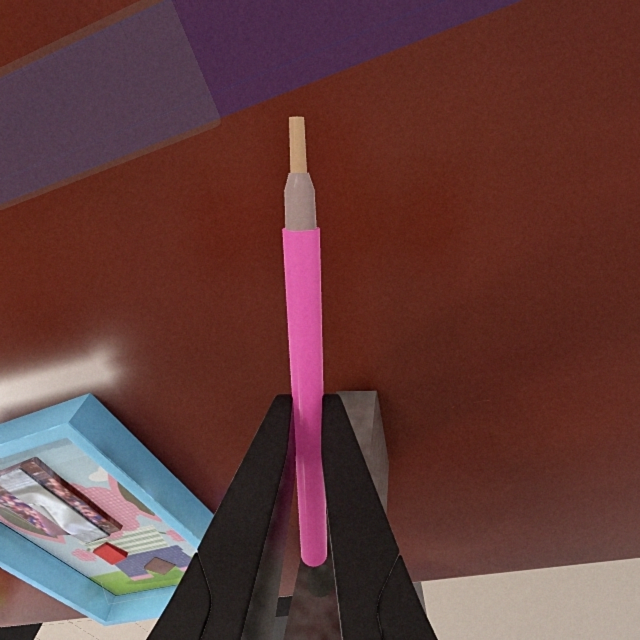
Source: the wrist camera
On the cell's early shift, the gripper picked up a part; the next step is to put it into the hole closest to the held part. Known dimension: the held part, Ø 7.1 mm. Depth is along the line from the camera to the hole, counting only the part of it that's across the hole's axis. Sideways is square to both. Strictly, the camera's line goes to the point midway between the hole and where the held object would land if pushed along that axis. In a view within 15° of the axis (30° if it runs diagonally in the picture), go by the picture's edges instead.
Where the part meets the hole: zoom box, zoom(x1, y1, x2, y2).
zoom(220, 430, 410, 620)
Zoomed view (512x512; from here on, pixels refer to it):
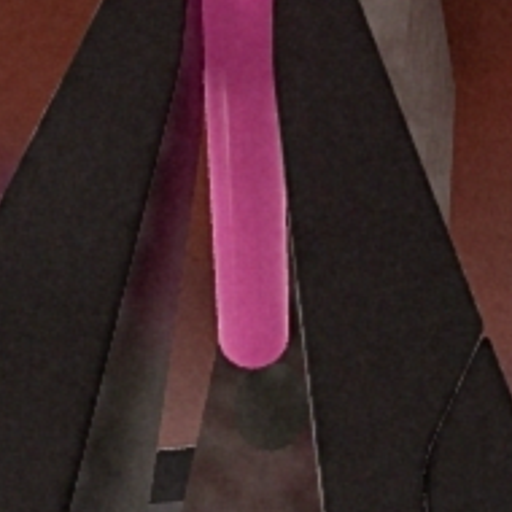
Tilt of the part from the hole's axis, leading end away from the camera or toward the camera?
toward
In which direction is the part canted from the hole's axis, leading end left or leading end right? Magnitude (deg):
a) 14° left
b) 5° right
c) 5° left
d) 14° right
a
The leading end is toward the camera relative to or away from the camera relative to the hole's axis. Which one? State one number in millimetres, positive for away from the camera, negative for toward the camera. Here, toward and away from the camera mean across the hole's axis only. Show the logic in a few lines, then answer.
Leading end at (253, 334), hole at (272, 405)
Gap along the axis ≈ 9.5 mm
Pushed straight in, it lands at (272, 377)
Its miss has a component of 23.8 px away from the camera
Scale that way ≈ 9.79 px/mm
Offset = 23.8 / 9.79 = 2.4 mm
=> +2.4
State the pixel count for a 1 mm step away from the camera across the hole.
10.0
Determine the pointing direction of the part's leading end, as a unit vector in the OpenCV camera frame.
[0.02, 0.93, 0.37]
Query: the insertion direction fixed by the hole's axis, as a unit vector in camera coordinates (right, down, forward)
[0.20, 0.82, 0.53]
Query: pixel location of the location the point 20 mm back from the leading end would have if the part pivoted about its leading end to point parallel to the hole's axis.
(208, 227)
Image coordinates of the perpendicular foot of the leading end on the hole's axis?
(253, 362)
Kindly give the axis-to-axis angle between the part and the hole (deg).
15
